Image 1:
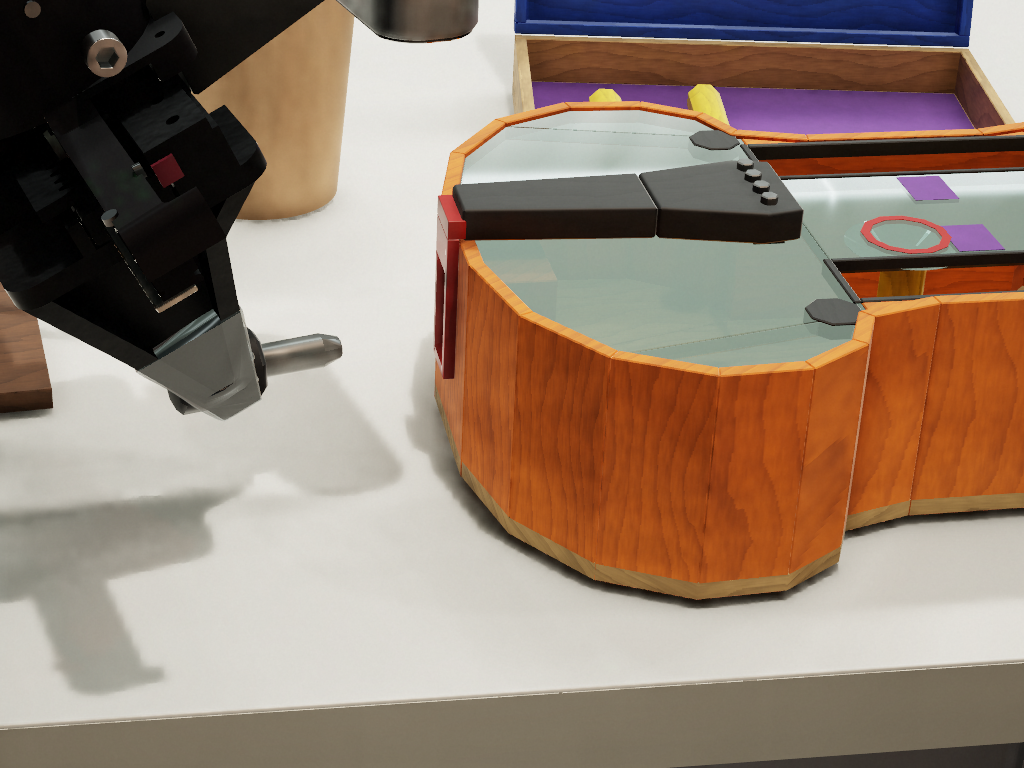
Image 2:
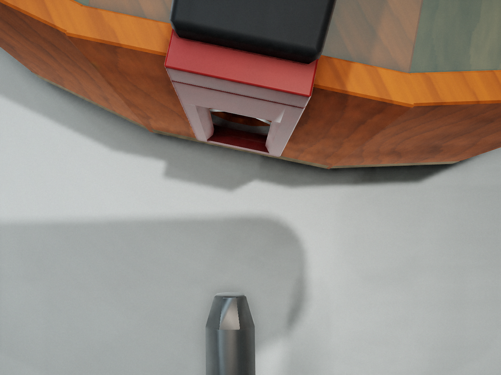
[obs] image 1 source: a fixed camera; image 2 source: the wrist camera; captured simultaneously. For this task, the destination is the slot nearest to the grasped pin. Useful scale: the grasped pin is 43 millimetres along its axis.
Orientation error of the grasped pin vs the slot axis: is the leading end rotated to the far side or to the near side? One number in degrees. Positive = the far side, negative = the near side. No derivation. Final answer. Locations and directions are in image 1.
+10.0

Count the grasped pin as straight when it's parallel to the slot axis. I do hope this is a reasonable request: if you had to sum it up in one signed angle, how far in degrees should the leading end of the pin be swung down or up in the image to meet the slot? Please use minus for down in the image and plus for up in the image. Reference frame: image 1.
-7.1°
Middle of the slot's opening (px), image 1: (439,309)
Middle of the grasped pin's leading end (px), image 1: (339,346)
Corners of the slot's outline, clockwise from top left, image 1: (437,256), (444,273), (442,362), (435,343)
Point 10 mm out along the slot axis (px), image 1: (400,311)
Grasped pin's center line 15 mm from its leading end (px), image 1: (281,357)
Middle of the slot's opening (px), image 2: (237,131)
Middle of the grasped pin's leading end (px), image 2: (230,294)
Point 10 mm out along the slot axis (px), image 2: (224,193)
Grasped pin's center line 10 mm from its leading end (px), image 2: (230,355)
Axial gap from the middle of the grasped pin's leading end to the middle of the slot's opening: 0.0257 m
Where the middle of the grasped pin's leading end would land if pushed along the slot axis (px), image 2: (260,144)
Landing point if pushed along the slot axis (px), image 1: (441,340)
